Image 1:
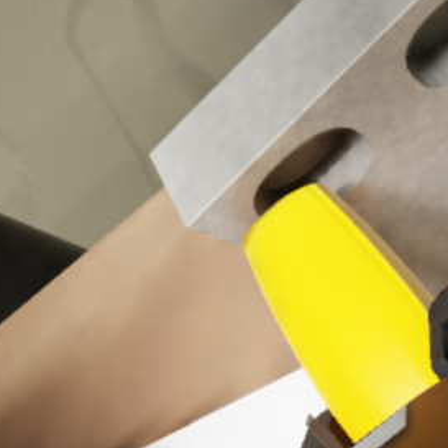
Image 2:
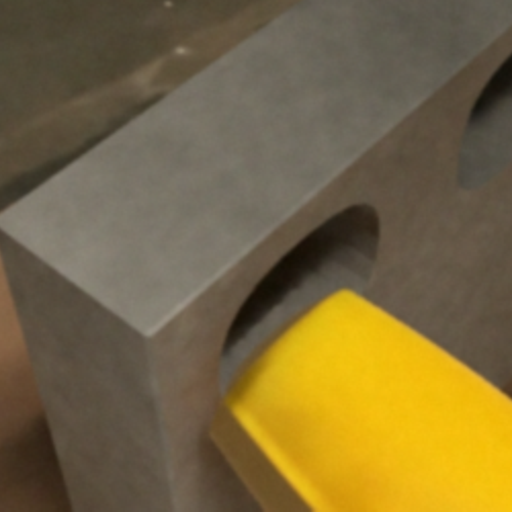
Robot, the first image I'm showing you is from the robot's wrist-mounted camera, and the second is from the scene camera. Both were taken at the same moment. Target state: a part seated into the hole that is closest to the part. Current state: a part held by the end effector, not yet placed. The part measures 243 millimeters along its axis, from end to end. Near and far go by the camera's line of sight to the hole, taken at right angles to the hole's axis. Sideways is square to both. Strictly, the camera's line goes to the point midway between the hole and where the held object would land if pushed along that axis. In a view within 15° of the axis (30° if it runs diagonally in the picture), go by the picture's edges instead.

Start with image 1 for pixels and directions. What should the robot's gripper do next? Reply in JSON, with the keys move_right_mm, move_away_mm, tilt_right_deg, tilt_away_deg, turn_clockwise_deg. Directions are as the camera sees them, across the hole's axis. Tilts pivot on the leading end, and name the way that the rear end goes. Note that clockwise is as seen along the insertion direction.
{"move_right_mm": 11.0, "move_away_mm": 0.0, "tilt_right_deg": -3, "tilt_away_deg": -13, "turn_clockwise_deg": 0}
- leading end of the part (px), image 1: x=281, y=209
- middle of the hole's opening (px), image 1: x=315, y=178
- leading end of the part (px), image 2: x=265, y=347
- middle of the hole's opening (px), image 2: x=304, y=304
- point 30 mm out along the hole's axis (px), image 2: x=486, y=427
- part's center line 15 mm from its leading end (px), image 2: x=352, y=428
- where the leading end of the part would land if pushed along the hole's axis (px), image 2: x=249, y=336
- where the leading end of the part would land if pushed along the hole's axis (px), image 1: x=276, y=202

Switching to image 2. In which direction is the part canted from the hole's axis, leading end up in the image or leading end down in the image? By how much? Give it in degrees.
7 degrees up

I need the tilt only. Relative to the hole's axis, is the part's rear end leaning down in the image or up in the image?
down
